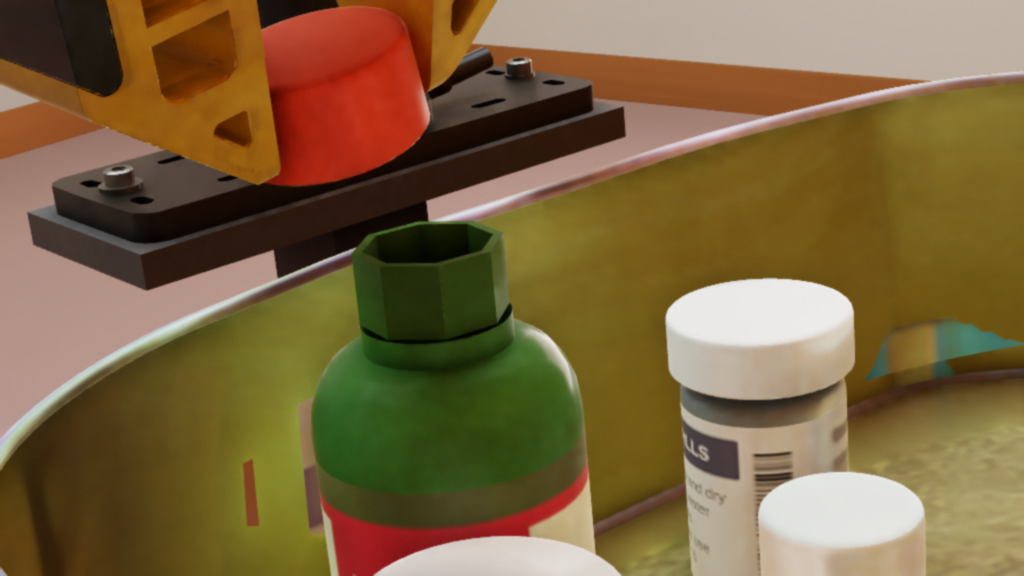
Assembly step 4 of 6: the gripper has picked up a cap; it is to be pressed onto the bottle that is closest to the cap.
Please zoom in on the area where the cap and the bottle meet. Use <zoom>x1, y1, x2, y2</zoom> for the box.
<zoom>80, 0, 550, 470</zoom>
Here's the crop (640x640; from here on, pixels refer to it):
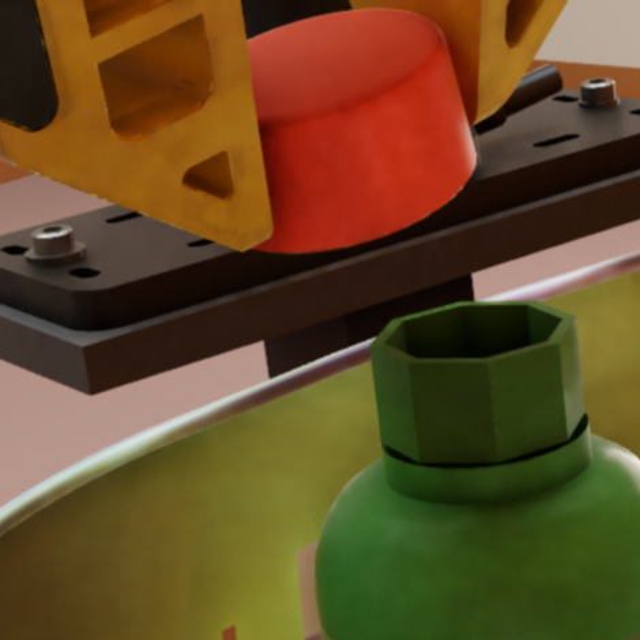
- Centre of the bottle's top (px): (474, 329)
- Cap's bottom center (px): (349, 190)
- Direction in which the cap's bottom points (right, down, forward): [0.21, 0.84, 0.50]
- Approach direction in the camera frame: [0.09, 0.94, 0.33]
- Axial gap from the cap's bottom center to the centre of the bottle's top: 16.7 mm
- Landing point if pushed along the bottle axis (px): (369, 343)
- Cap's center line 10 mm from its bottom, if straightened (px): (337, 95)
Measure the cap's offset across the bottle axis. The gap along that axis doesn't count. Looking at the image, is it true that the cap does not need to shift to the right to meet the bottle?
No
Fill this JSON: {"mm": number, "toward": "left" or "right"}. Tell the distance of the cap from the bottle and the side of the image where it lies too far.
{"mm": 11.2, "toward": "left"}
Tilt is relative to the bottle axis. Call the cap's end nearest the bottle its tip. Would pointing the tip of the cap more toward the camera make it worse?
No
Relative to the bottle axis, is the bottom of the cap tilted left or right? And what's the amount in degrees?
Right, 8 deg
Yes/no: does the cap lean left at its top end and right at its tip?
yes
